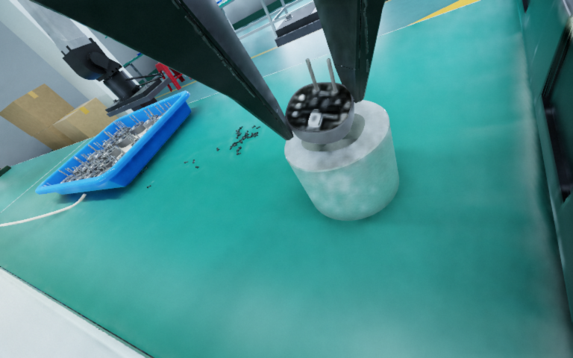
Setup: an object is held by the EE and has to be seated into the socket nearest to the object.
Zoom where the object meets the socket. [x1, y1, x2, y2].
[250, 30, 410, 190]
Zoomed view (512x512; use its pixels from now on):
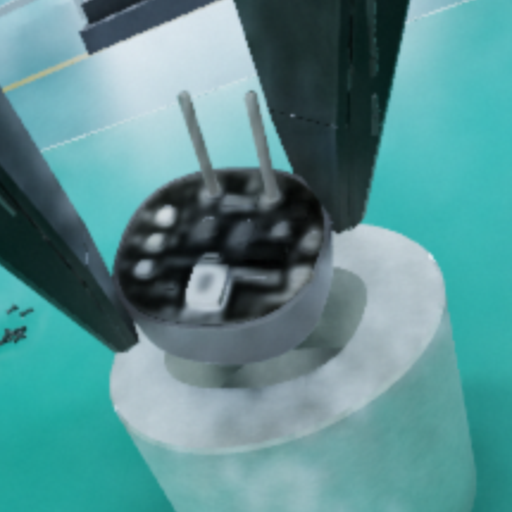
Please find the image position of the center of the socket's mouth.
(260, 324)
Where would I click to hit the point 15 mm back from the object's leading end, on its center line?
(207, 220)
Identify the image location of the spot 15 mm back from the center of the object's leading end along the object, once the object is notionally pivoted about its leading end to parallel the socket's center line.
(194, 196)
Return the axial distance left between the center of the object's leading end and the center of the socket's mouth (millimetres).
5.1
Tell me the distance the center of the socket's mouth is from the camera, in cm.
10.6 cm
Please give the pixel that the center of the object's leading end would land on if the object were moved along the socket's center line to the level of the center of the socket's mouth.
(244, 321)
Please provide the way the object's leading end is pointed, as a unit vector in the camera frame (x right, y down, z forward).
[0.34, 0.36, 0.87]
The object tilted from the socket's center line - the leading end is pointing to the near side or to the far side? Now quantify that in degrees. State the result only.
21° to the far side
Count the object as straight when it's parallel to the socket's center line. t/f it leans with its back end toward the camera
true
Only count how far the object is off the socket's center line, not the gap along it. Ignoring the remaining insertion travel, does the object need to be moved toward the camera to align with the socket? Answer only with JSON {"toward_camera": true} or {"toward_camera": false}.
{"toward_camera": true}
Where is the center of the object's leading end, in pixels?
(233, 292)
